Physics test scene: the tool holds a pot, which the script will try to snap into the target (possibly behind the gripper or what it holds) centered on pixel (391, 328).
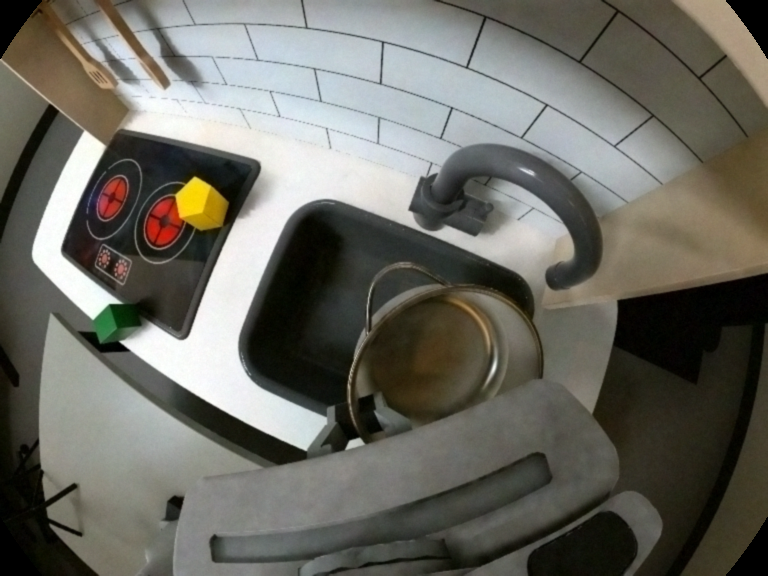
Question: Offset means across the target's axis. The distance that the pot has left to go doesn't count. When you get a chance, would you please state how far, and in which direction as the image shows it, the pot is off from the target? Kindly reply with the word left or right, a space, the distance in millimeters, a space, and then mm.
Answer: right 26.7 mm
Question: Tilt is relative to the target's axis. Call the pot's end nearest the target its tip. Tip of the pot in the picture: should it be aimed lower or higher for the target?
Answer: lower
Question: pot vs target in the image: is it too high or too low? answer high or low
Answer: low
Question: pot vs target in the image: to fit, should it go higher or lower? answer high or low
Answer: high
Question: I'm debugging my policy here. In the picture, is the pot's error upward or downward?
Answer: Downward
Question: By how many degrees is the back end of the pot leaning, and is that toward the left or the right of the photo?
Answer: 5.2°, toward the right.
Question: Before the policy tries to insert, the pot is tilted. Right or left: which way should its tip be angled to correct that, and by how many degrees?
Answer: Right, 5.2 degrees
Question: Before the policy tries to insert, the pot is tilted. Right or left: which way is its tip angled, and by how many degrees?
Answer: Left, 5.2 degrees
